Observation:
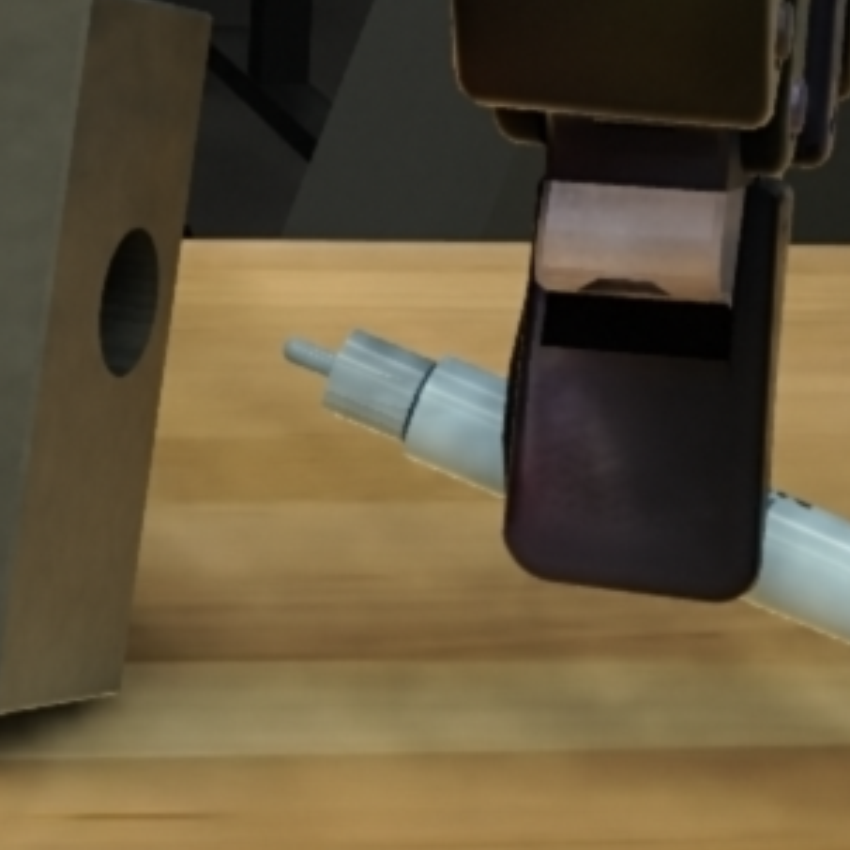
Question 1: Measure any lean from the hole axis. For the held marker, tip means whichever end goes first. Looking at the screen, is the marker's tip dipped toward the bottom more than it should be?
No
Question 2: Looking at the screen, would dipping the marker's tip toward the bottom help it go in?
Yes
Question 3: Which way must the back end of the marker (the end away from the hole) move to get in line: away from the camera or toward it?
Toward it
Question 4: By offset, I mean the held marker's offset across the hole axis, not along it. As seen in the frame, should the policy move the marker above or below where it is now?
Above
